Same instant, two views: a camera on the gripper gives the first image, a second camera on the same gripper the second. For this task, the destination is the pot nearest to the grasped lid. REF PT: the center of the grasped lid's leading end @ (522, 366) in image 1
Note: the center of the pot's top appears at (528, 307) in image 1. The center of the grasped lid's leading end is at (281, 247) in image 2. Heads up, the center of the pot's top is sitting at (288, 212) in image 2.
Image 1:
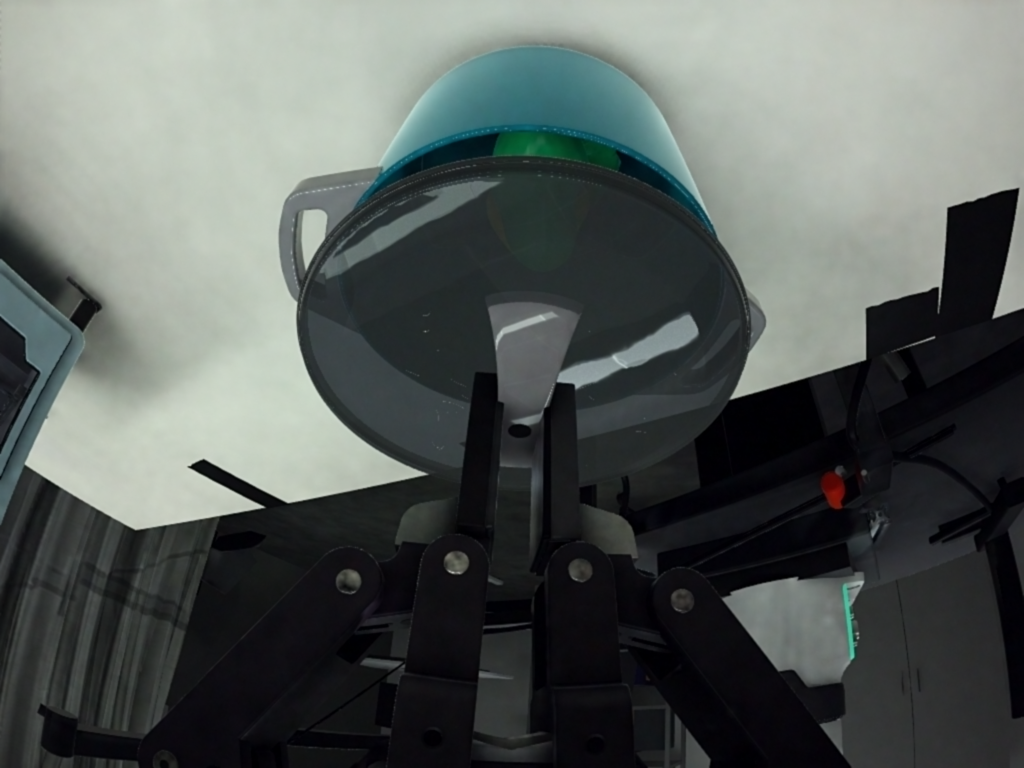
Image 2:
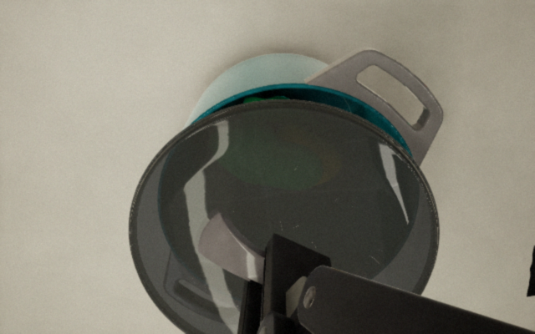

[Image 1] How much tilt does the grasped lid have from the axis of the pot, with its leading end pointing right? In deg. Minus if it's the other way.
-1
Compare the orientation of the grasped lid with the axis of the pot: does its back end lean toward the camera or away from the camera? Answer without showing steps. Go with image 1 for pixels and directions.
Toward
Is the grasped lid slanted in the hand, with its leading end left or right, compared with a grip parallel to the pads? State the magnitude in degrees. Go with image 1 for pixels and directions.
0 degrees
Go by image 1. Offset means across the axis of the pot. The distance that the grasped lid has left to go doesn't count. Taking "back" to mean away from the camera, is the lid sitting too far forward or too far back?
too far forward
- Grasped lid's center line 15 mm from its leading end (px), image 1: (520, 415)
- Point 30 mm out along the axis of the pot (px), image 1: (522, 392)
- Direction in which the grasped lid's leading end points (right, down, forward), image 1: [0.04, -0.76, 0.64]
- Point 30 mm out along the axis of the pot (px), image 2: (294, 258)
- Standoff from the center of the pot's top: 0.025 m
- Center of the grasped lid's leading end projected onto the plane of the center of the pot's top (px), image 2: (278, 210)
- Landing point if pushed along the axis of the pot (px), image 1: (527, 295)
